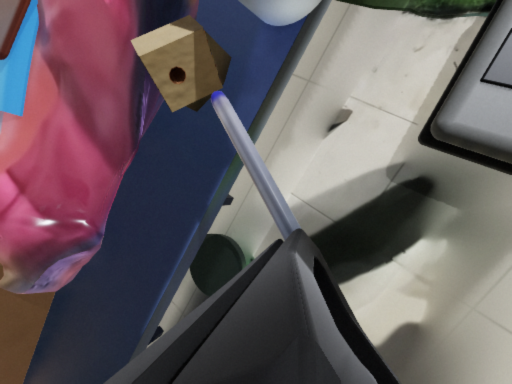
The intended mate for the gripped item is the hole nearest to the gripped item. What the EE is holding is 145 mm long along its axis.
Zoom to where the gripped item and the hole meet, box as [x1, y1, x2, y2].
[130, 10, 260, 140]
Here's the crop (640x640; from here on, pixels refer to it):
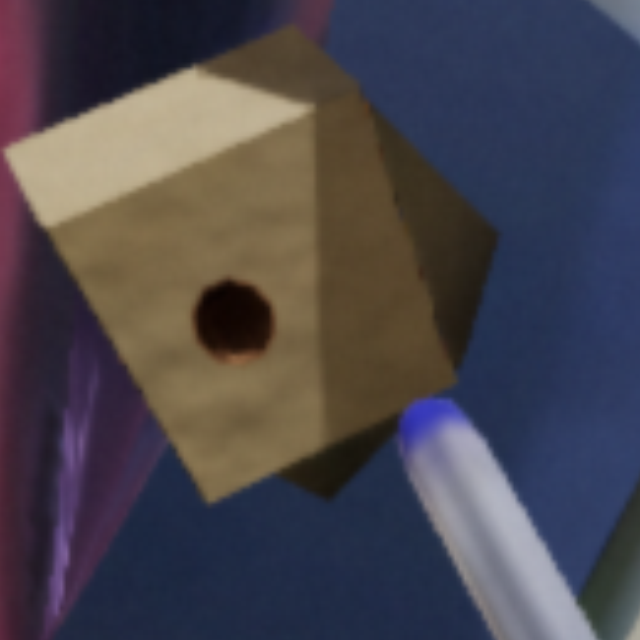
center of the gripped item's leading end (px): (424, 417)
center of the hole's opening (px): (234, 323)
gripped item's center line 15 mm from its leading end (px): (483, 524)
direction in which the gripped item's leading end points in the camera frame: [-0.46, -0.85, 0.25]
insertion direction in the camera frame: [-0.47, -0.70, 0.54]
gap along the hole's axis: 35.3 mm
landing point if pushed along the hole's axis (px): (318, 286)

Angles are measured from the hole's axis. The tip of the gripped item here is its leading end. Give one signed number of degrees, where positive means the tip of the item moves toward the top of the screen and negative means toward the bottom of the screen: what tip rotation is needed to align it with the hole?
-19

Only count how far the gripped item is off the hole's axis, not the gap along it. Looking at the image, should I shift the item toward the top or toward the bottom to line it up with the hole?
Shift it toward the bottom of the image.

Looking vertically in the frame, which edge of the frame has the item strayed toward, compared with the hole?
The top edge

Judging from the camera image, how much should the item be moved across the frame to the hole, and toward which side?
11.2 mm toward the left

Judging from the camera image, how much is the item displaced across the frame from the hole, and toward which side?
11.2 mm toward the right
